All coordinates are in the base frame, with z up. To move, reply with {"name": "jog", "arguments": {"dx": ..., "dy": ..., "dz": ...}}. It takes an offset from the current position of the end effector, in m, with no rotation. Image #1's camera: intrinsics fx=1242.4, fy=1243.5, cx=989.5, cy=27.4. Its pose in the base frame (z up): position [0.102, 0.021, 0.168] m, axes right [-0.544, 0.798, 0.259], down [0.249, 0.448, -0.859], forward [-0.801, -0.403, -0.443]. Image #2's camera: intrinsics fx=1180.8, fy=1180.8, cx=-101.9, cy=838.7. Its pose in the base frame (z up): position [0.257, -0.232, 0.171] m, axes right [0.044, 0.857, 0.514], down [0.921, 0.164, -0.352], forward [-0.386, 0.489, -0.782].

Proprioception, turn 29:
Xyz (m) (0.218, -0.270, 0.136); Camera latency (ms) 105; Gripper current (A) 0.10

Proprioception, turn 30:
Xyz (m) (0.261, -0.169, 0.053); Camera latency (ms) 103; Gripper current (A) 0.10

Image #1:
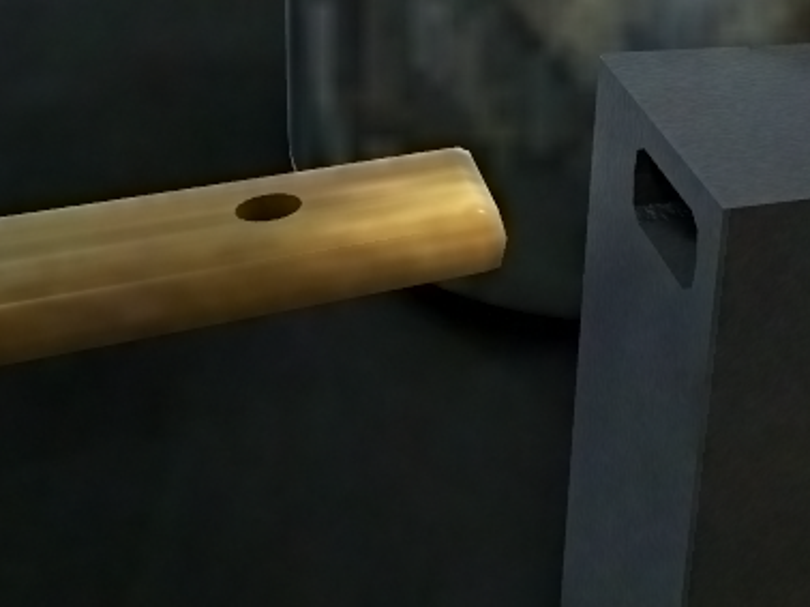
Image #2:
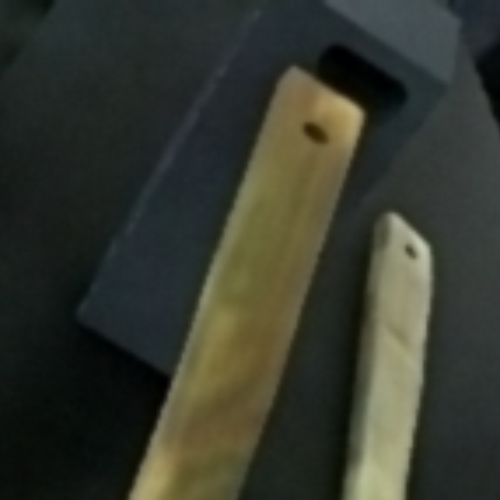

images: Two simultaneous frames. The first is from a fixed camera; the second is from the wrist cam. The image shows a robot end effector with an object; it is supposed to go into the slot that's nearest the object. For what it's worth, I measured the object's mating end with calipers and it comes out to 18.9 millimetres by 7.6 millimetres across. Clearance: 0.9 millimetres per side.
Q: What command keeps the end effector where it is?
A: {"name": "jog", "arguments": {"dx": 0.000, "dy": 0.000, "dz": 0.000}}
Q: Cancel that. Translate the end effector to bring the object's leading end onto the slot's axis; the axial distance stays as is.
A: {"name": "jog", "arguments": {"dx": 0.003, "dy": 0.006, "dz": 0.001}}
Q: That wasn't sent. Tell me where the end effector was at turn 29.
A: (0.218, -0.270, 0.136)
